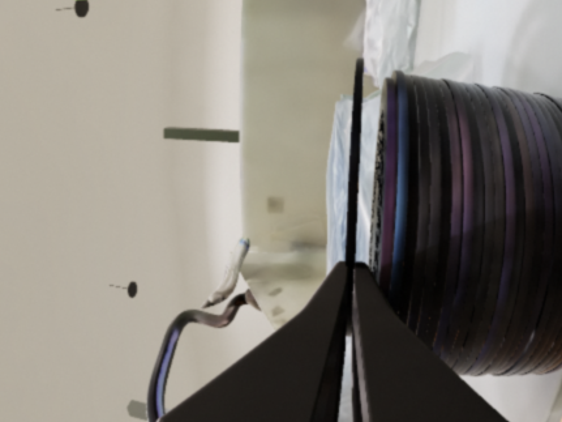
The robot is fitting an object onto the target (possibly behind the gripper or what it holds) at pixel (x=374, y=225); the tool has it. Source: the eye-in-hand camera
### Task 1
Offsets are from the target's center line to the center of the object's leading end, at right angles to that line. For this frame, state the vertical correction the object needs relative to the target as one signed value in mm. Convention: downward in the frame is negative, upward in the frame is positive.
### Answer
-9.6 mm

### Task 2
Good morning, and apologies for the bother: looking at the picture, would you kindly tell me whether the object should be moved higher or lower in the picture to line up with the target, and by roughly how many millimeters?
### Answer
Lower, by 9.6 mm

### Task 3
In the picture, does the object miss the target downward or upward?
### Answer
It misses upward in the picture.
